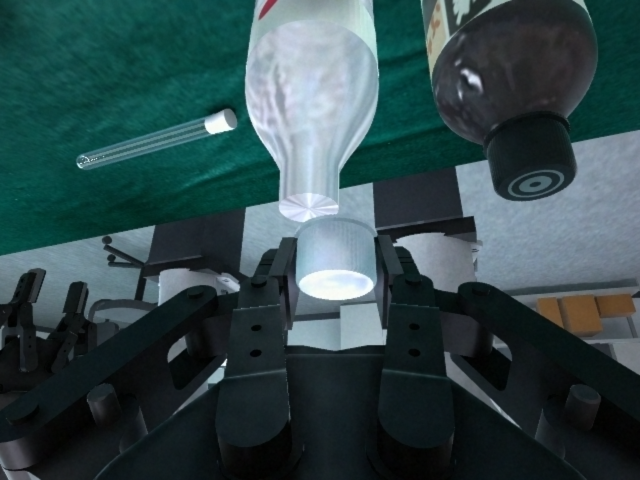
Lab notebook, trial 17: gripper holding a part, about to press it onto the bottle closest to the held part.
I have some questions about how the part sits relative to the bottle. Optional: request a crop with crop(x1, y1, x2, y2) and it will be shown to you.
crop(220, 160, 430, 370)
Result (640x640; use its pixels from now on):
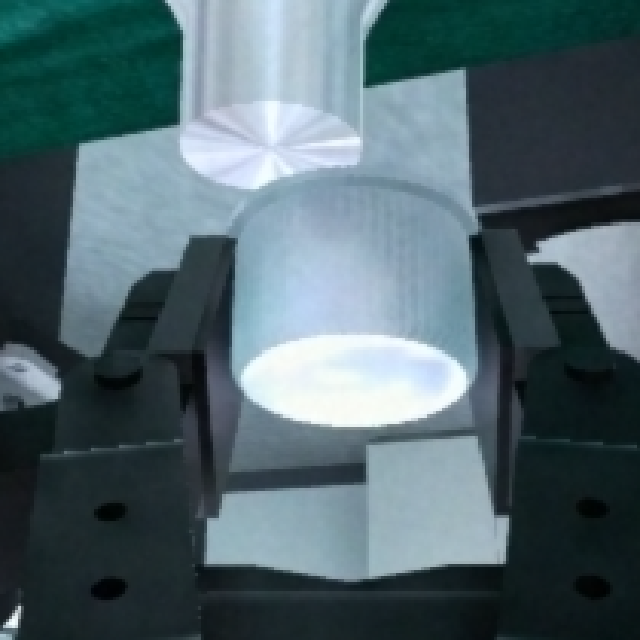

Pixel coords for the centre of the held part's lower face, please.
(352, 236)

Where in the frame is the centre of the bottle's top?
(270, 150)

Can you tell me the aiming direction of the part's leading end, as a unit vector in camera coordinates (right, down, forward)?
[0.02, -0.86, 0.51]

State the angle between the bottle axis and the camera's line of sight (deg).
62

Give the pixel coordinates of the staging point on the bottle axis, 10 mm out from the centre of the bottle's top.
(269, 213)

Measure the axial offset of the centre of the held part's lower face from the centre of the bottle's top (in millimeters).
13.5

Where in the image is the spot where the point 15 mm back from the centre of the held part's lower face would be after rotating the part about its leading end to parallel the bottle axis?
(353, 339)

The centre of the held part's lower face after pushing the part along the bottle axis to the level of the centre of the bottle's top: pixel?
(352, 149)

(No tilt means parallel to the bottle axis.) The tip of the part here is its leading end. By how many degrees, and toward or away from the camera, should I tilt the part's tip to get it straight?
7 degrees, toward the camera.

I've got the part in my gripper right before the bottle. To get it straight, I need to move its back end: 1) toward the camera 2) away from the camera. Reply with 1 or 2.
2

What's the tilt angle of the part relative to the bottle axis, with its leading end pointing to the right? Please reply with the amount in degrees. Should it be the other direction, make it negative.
0
